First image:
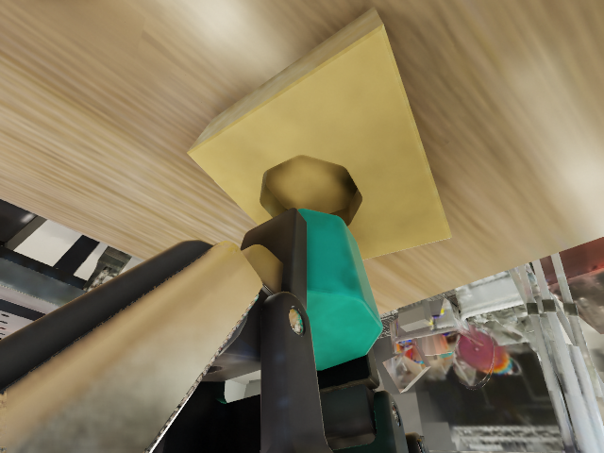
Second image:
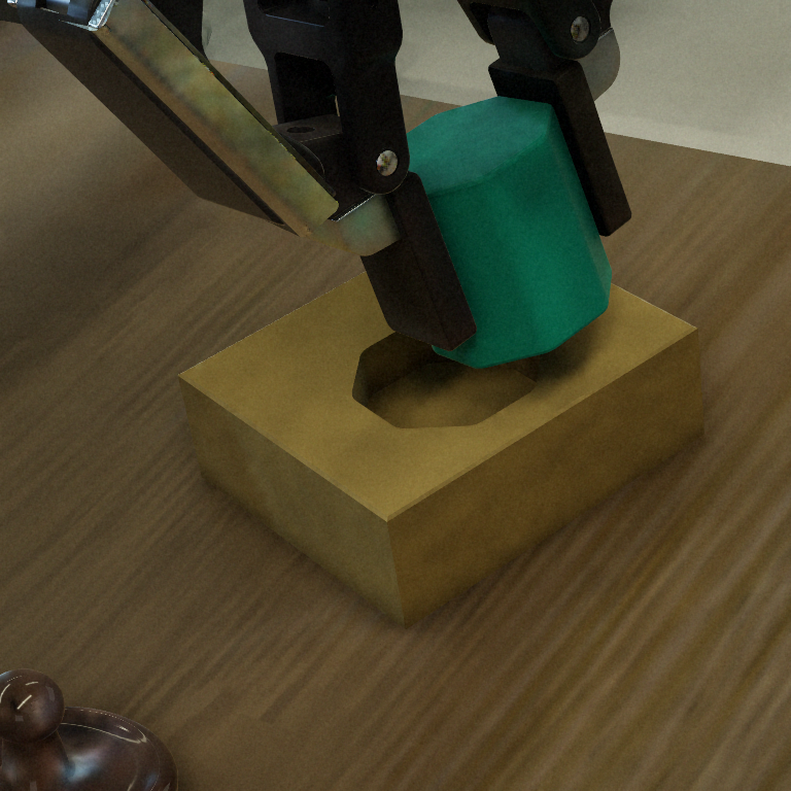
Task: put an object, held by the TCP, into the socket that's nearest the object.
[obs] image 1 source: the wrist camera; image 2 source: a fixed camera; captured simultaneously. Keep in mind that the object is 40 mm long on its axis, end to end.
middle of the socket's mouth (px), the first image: [309, 200]
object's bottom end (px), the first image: [308, 248]
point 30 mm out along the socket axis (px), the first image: [300, 263]
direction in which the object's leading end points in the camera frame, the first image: [-0.01, -0.57, 0.82]
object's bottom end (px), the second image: [523, 312]
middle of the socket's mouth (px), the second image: [446, 369]
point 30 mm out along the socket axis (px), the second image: [428, 247]
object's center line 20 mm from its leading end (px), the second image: [492, 229]
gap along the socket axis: 10 mm
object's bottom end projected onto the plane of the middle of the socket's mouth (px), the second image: [528, 352]
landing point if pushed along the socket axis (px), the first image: [310, 230]

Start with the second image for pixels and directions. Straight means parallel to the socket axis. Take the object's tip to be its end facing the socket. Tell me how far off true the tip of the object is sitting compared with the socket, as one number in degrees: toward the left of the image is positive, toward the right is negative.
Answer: -12°

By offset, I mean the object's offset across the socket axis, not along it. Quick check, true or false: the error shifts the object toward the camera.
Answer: False

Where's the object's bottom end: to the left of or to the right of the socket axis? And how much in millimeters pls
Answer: 17 mm right

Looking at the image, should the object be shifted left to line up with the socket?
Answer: Yes

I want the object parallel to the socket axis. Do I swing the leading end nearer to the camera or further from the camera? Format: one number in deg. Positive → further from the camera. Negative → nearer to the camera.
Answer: 6
